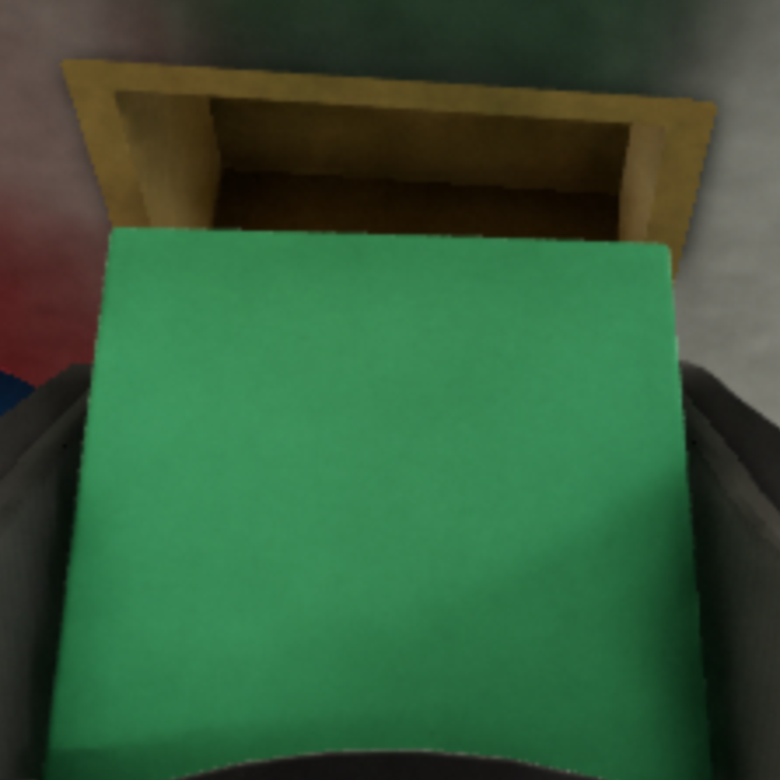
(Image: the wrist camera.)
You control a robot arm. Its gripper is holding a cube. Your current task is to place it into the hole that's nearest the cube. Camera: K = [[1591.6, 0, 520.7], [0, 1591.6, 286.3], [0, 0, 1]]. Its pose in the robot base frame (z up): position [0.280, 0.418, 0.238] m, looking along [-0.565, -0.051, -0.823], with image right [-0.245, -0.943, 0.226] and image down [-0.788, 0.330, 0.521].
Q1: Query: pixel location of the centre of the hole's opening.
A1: [396, 256]
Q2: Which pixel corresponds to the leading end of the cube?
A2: [388, 364]
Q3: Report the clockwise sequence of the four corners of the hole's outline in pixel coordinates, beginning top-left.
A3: [111, 88], [668, 126], [615, 385], [188, 357]
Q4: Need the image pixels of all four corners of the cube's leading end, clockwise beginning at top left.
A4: [109, 221], [670, 239], [597, 470], [167, 462]
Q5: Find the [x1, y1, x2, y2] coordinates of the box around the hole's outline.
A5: [111, 88, 668, 385]
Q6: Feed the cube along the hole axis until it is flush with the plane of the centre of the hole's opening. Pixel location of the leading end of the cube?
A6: [400, 254]
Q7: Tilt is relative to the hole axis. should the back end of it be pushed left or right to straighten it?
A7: left
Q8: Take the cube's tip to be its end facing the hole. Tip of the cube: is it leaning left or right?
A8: Left.
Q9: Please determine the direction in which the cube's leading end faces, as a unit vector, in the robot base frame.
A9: [0.39, -0.29, -0.87]
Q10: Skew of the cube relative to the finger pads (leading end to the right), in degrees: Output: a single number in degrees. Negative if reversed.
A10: 0
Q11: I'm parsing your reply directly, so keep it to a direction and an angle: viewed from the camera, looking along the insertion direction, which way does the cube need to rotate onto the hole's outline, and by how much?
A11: counterclockwise 3°
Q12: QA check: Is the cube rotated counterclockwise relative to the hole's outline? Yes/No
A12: No
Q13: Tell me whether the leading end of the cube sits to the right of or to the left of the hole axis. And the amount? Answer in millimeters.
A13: Right, 0.4 mm
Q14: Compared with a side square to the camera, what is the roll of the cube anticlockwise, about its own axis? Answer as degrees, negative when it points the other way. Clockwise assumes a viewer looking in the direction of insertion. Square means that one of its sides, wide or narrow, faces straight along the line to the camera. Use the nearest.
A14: 0
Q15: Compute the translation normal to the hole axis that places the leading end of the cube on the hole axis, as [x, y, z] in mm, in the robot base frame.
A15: [-0.3, 0.5, -0.3]
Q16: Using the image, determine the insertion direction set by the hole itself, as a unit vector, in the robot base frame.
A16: [0.37, -0.36, -0.86]
